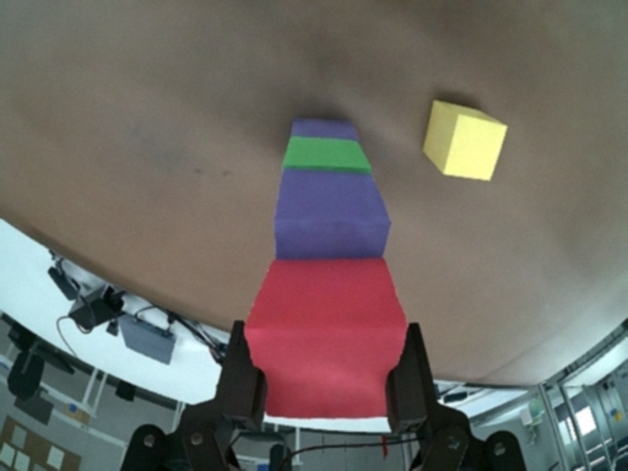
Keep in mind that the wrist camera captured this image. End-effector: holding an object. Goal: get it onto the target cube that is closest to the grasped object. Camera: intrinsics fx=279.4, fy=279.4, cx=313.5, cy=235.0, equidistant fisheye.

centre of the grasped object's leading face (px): (328, 303)
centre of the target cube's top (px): (328, 264)
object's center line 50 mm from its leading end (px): (326, 369)
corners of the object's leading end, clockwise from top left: (272, 257), (384, 257), (375, 339), (282, 339)
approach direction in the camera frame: [-0.01, -0.63, 0.78]
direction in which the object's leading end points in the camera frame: [0.06, -0.38, 0.92]
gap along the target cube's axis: 10.2 mm
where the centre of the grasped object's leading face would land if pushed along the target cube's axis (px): (327, 289)

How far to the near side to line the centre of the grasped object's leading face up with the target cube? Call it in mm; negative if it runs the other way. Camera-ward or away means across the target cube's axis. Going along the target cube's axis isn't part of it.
21.5

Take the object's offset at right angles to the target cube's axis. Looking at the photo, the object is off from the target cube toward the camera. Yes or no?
No

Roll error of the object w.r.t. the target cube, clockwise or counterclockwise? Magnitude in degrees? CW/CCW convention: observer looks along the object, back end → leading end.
counterclockwise, 5°

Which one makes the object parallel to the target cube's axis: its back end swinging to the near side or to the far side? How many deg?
far side, 17°

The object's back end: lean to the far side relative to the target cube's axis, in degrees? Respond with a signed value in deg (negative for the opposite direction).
-17

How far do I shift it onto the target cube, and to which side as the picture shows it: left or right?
1.5 mm to the right

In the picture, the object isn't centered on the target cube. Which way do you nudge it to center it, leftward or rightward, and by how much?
Rightward, 1.5 mm

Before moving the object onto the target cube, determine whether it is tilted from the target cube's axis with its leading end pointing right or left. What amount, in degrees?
right, 3°

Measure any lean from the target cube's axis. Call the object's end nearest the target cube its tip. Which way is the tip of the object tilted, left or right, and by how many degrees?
Right, 3 degrees
